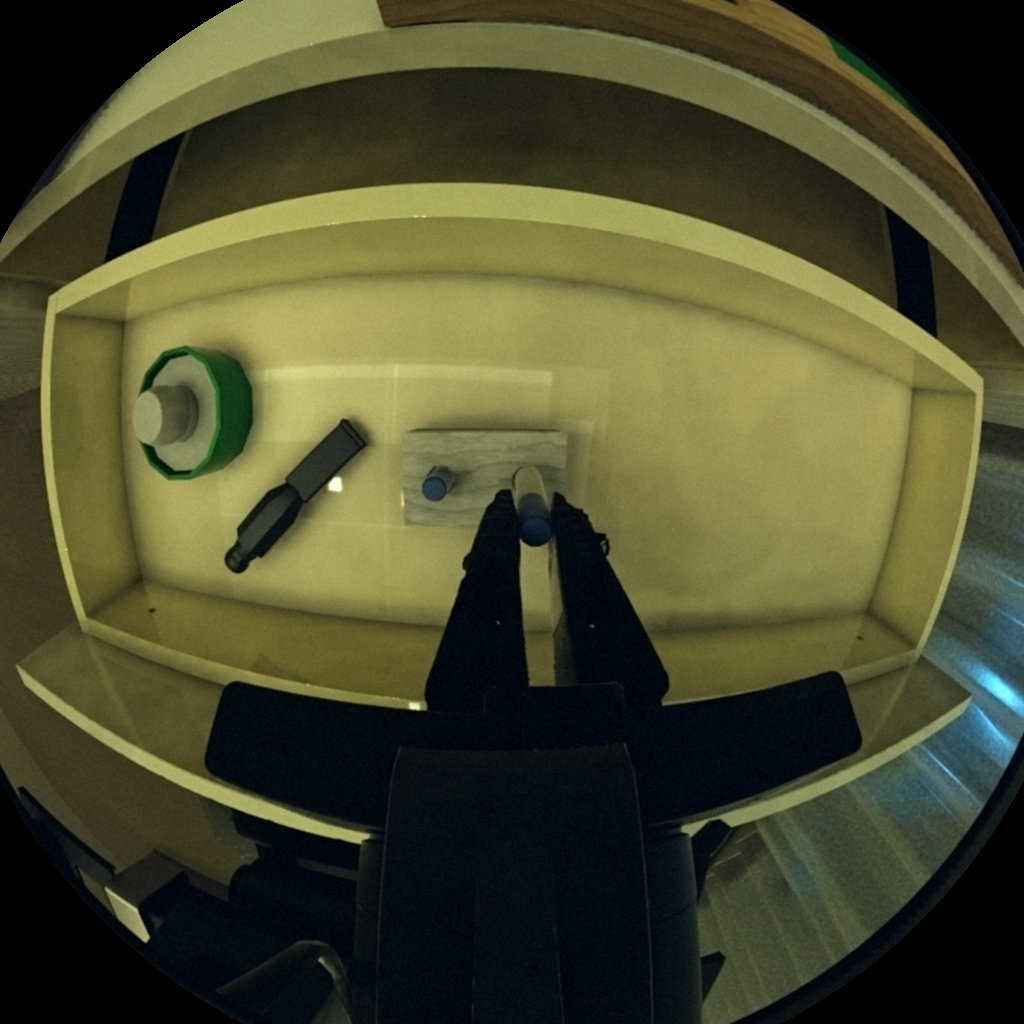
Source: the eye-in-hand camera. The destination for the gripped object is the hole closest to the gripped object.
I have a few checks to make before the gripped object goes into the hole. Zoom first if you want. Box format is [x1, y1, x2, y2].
[460, 420, 560, 520]
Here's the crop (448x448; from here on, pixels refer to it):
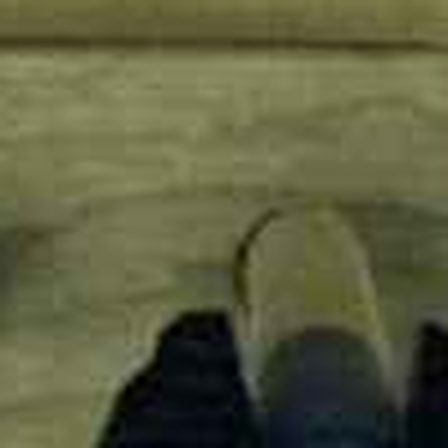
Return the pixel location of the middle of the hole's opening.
(296, 272)
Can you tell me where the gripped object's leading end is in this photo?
(304, 261)
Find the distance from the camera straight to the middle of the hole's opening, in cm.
14.9 cm
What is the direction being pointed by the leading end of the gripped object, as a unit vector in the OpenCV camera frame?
[-0.01, -0.38, 0.92]
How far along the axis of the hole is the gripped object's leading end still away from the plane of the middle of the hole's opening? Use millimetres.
Hard to tell when looking along the axis: about 4 to 20 mm. A look from the side would settle it.
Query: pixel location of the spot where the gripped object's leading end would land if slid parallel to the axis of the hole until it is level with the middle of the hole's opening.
(295, 238)
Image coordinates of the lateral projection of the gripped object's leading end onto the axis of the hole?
(306, 298)
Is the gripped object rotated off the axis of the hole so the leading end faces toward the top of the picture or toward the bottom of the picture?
up
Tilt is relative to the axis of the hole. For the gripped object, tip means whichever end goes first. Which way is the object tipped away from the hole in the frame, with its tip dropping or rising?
rising
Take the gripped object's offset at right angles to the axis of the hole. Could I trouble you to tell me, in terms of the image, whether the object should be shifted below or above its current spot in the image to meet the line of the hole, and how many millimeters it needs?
Below, 2.9 mm
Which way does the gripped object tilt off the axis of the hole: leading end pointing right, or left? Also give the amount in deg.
1° right
